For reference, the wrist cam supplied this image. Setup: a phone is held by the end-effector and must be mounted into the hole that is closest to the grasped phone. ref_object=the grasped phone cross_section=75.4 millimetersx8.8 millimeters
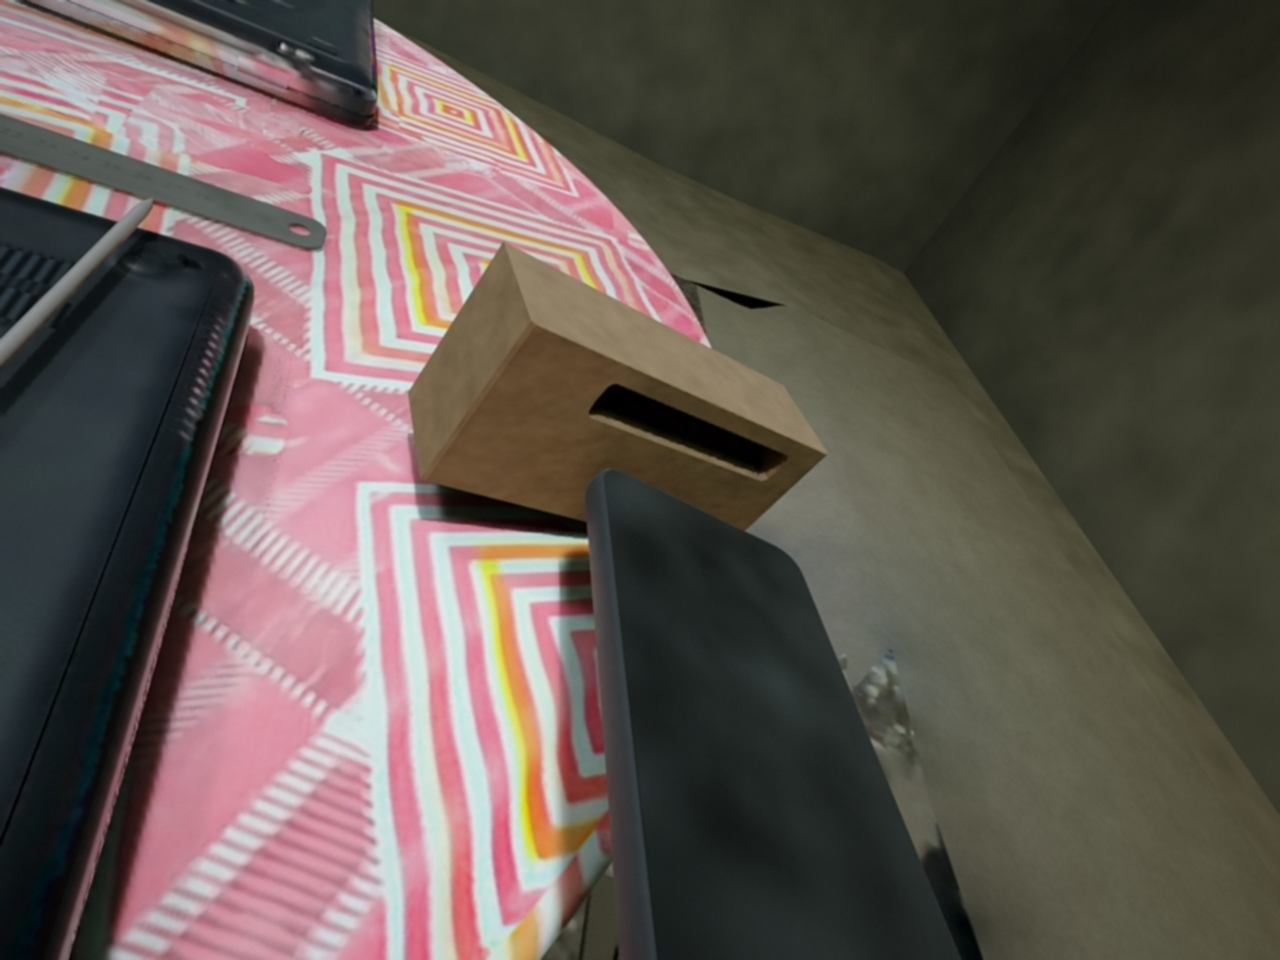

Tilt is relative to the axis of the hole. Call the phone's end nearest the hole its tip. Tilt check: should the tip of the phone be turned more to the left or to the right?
left

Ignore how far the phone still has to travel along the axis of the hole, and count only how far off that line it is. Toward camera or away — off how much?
8 mm away from the camera.

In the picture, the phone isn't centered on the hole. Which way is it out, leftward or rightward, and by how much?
Leftward, 11 mm

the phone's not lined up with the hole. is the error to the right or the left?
to the left

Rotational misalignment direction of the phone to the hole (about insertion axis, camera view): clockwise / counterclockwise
counterclockwise

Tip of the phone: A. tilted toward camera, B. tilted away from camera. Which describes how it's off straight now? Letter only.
B
